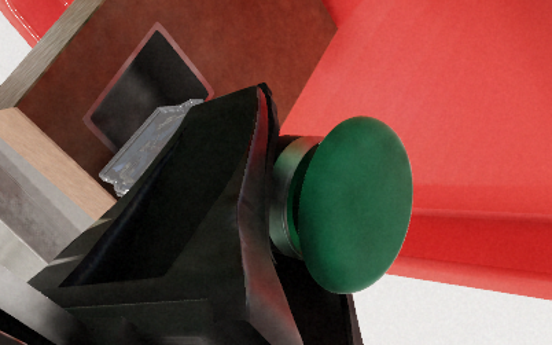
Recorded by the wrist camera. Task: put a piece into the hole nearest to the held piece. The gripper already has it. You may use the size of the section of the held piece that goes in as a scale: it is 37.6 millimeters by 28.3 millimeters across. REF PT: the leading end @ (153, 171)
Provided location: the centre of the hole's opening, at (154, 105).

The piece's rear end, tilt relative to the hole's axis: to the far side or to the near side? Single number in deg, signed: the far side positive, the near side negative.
1

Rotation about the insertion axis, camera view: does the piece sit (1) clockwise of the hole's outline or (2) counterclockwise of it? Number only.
1

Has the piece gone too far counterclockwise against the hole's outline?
No

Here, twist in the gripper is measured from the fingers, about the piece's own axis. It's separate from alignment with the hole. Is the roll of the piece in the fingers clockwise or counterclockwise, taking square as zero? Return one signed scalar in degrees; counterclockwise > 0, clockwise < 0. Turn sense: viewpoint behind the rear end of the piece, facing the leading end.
-7

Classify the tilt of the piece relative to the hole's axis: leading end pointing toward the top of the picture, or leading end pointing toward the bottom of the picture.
up

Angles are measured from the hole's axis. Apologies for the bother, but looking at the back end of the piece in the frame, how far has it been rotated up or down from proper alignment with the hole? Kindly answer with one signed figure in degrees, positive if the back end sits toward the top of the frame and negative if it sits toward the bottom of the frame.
-4°

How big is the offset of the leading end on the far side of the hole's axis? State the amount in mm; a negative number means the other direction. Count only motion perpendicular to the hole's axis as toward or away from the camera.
-3

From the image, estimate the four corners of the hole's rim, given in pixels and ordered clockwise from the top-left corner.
(157, 28), (210, 93), (151, 181), (88, 118)

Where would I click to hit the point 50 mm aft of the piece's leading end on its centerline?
(279, 192)

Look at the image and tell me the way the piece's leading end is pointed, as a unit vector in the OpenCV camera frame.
[-0.60, -0.10, 0.79]

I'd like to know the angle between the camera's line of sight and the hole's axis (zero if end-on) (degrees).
37°

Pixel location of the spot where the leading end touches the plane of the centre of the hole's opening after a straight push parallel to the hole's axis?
(150, 171)

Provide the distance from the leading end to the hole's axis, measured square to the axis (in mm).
21 mm
